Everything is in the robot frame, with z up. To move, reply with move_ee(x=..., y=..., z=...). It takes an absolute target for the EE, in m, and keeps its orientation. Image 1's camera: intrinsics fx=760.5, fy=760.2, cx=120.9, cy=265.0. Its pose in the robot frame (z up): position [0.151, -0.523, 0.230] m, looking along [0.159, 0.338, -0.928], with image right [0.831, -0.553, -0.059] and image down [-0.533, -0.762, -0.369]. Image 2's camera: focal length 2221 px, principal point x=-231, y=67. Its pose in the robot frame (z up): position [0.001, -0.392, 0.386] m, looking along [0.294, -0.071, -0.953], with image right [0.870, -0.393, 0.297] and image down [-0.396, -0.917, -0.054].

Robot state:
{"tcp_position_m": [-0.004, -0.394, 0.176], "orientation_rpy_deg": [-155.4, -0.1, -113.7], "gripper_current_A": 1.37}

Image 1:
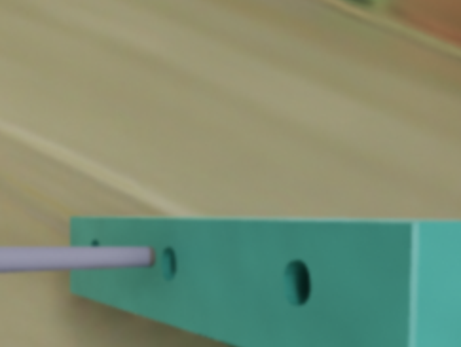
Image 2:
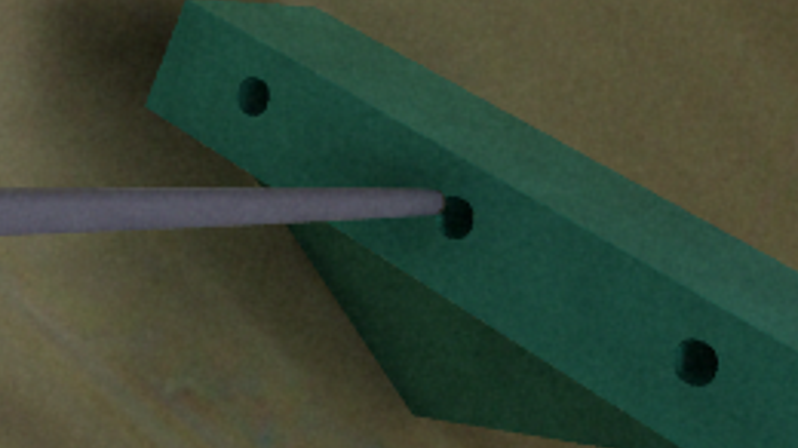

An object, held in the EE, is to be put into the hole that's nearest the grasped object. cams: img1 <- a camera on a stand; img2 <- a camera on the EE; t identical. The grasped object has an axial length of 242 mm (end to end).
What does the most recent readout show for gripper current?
1.37 A
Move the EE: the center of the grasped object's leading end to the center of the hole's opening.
move_ee(x=-0.002, y=-0.397, z=0.177)
